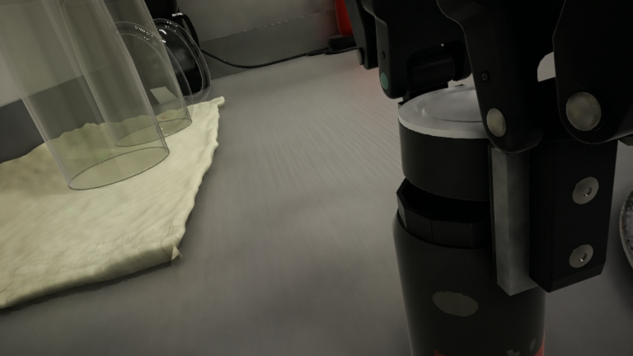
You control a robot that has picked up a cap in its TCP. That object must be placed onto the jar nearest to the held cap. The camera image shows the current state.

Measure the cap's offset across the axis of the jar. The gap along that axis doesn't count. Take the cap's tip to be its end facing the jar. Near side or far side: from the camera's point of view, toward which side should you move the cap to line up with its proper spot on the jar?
Near side
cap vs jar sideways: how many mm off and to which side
4.9 mm, right
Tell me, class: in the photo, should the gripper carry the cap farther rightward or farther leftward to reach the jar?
It should carry it farther leftward.
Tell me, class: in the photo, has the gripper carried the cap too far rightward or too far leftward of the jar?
It has carried it too far rightward.
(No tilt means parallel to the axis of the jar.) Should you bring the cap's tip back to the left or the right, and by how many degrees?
The right, 3°
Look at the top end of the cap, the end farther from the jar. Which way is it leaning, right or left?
Right
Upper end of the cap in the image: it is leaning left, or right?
right
